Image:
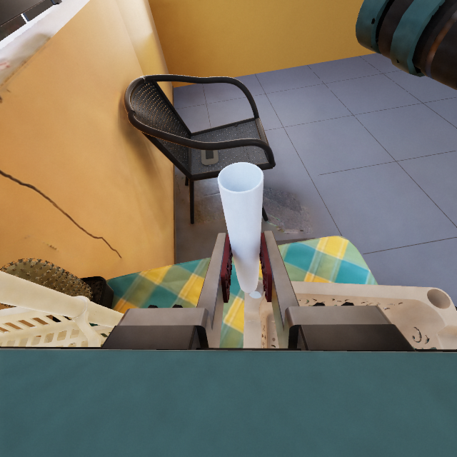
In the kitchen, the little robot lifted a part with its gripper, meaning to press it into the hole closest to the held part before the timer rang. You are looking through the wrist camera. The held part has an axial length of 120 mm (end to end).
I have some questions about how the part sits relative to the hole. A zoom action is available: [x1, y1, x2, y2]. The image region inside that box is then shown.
[200, 240, 300, 340]
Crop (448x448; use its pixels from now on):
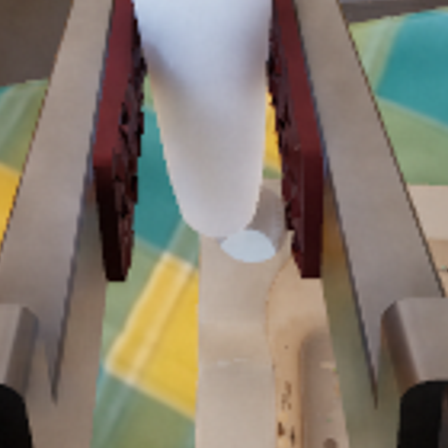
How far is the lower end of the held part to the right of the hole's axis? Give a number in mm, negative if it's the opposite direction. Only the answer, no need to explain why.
-6.7
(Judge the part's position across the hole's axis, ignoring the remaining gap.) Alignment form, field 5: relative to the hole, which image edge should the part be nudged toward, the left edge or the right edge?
Right edge
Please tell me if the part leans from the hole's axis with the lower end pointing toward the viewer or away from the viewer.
Toward
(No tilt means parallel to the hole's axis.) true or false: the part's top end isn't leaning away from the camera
false
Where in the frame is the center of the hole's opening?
[250, 221]
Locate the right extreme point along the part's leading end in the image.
[257, 202]
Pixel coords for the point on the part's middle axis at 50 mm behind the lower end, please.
[209, 82]
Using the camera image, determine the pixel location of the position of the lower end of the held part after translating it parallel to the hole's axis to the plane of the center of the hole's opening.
[218, 222]
